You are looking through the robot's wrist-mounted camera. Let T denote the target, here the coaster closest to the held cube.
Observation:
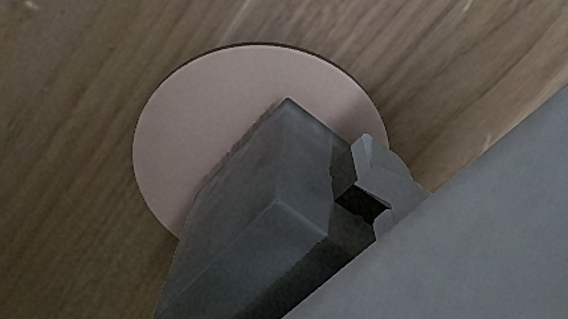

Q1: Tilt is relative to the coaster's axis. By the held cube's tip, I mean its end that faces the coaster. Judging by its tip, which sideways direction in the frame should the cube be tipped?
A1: Left
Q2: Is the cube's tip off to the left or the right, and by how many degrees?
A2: The right, 4°
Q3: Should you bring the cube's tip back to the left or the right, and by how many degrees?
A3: The left, 4°
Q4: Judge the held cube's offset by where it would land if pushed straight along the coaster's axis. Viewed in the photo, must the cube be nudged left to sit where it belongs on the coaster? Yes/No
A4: Yes
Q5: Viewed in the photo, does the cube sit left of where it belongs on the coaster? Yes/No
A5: No
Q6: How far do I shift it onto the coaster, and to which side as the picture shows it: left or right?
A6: 14.7 mm to the left
